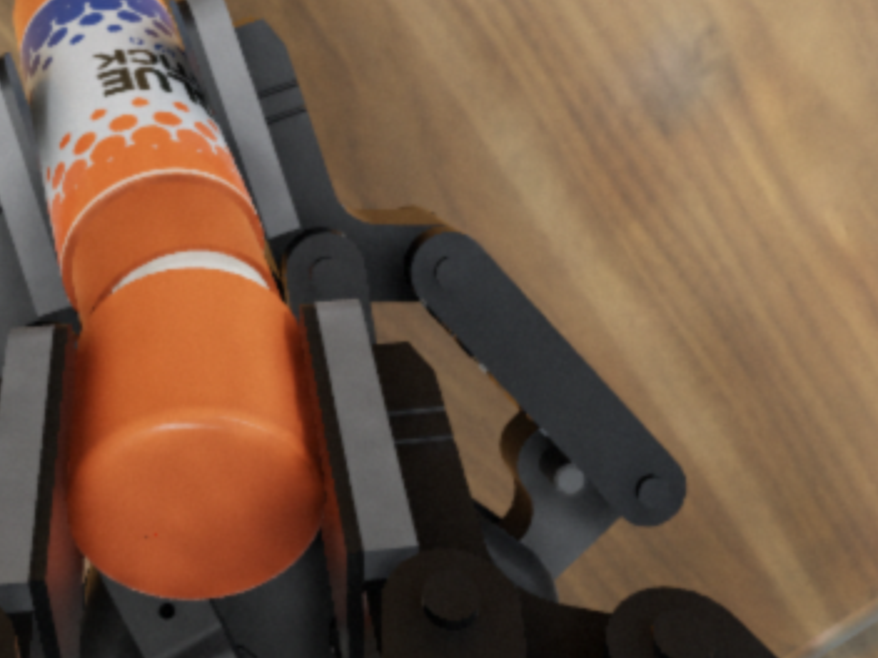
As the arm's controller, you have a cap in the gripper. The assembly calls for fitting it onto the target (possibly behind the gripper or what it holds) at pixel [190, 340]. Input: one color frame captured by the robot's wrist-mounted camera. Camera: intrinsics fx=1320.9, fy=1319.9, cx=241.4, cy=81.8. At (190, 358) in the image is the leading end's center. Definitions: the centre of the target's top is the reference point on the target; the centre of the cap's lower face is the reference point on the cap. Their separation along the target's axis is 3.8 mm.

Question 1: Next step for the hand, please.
Tilt the cap's back end 10° right, pivoting on its leading end. Then guide it straight on.
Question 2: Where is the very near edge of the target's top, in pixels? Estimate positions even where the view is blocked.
(167, 269)
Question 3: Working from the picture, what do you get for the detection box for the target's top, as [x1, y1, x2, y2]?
[98, 264, 278, 411]
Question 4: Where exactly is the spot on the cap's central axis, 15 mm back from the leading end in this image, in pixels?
(194, 449)
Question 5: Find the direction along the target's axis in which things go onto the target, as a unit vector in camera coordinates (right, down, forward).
[-0.24, -0.46, 0.85]
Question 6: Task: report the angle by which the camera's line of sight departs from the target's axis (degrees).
41
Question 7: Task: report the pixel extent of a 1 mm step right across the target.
8.2
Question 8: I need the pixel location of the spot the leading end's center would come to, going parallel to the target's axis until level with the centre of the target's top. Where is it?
(184, 338)
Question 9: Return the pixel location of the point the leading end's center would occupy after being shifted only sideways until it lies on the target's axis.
(197, 359)
